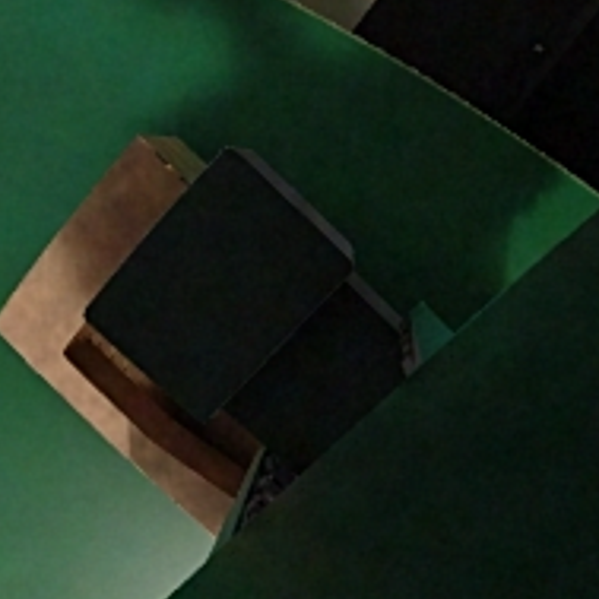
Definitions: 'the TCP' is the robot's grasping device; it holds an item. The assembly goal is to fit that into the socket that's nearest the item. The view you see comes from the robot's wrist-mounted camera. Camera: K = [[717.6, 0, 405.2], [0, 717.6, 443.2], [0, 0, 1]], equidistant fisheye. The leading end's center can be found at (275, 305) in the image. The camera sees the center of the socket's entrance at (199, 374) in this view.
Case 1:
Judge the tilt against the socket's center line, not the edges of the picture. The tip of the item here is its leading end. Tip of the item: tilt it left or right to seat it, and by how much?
Right by 5°

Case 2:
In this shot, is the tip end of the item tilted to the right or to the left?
It's tilted to the left.

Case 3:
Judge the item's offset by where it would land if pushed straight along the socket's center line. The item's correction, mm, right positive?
-22 mm

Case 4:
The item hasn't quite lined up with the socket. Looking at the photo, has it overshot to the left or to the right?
It has overshot to the right.

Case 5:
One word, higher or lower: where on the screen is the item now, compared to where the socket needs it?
higher

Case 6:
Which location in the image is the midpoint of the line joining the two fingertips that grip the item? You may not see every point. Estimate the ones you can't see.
(372, 417)

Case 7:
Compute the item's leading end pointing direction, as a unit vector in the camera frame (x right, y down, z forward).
[-0.08, -0.39, 0.92]

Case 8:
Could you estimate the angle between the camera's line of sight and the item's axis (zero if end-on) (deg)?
13°

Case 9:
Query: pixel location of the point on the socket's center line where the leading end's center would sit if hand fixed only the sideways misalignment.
(194, 380)

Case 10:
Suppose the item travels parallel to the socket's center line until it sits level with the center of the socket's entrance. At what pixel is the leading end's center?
(279, 301)
